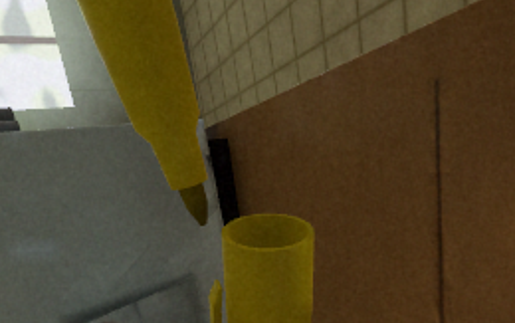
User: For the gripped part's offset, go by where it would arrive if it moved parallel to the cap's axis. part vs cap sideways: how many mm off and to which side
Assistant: 9.0 mm, left
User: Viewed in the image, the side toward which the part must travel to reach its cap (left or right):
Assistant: Right
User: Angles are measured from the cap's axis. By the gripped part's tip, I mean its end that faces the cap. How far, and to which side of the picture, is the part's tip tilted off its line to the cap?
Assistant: 13° to the right
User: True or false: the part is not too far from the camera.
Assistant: False
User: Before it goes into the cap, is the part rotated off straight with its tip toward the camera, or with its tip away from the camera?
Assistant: It's rotated with its tip toward the camera.
